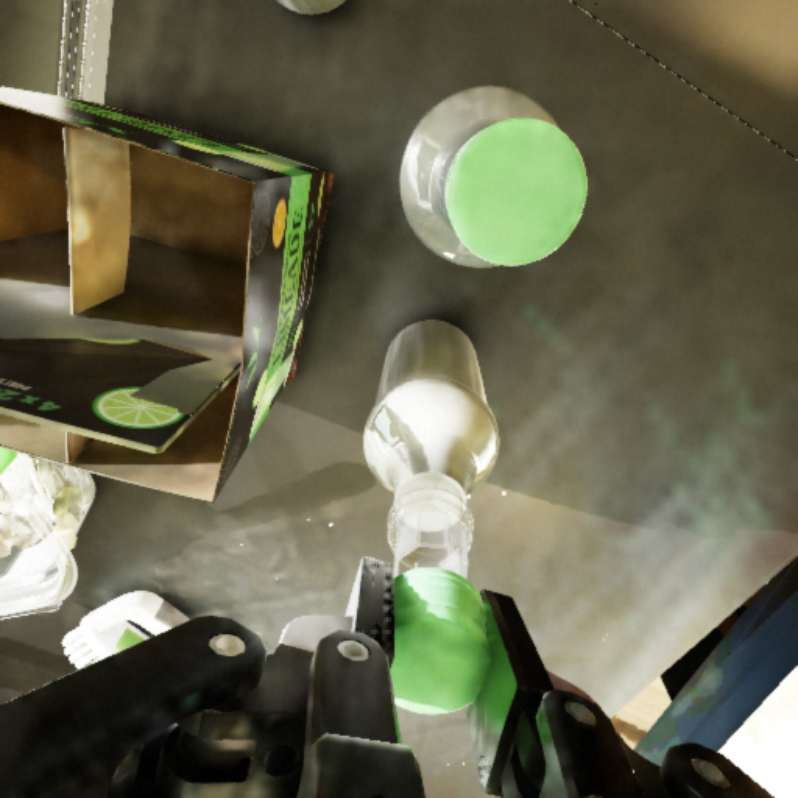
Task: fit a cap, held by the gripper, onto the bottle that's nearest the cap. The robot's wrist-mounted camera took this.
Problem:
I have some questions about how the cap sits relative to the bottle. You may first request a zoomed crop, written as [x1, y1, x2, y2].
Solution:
[310, 470, 530, 690]
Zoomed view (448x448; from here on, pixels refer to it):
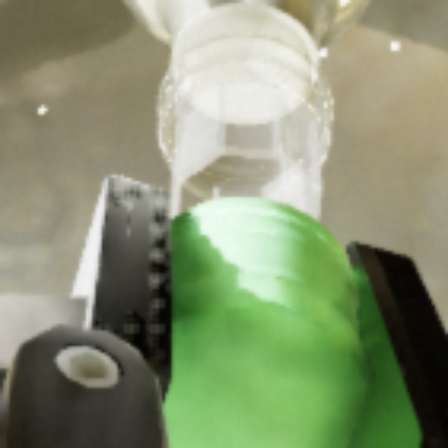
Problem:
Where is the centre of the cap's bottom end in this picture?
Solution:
[245, 286]
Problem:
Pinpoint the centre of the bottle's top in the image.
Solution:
[244, 208]
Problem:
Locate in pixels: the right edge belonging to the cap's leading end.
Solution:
[354, 288]
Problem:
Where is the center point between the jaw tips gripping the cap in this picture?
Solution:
[236, 291]
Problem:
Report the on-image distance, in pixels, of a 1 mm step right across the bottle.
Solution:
7.9
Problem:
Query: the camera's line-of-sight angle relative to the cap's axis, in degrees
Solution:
41°
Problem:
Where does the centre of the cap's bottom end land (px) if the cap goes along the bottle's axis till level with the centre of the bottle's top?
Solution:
[245, 209]
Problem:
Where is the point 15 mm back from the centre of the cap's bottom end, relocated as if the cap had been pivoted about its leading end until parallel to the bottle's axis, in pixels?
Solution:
[244, 398]
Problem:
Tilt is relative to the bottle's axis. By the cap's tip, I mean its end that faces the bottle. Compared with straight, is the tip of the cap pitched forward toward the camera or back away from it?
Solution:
The tip is pitched back away from the camera.
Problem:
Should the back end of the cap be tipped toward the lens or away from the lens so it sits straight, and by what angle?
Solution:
Away from the lens, 5°
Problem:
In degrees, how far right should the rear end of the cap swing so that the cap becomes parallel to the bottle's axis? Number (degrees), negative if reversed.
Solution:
0
